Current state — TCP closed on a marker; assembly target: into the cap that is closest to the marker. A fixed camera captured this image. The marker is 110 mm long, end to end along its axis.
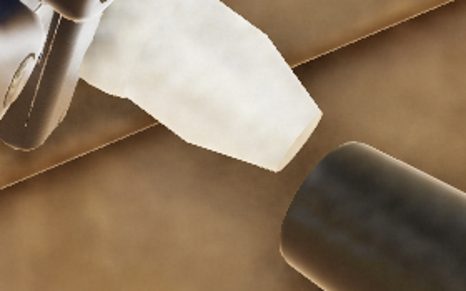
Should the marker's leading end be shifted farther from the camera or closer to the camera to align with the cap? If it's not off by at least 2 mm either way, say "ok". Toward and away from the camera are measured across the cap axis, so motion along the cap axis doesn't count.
farther

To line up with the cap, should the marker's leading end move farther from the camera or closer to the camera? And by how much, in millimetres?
farther, 2.9 mm

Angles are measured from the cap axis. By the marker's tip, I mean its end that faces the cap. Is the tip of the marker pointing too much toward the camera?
No

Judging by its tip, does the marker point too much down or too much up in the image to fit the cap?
down

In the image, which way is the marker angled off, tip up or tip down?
Tip down
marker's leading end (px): (299, 142)
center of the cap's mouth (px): (324, 202)
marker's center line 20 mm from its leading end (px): (154, 35)
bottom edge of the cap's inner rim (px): (288, 259)
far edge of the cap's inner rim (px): (346, 215)
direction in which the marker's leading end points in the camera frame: [0.77, 0.61, -0.21]
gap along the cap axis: 5.1 mm
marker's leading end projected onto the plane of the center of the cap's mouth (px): (336, 164)
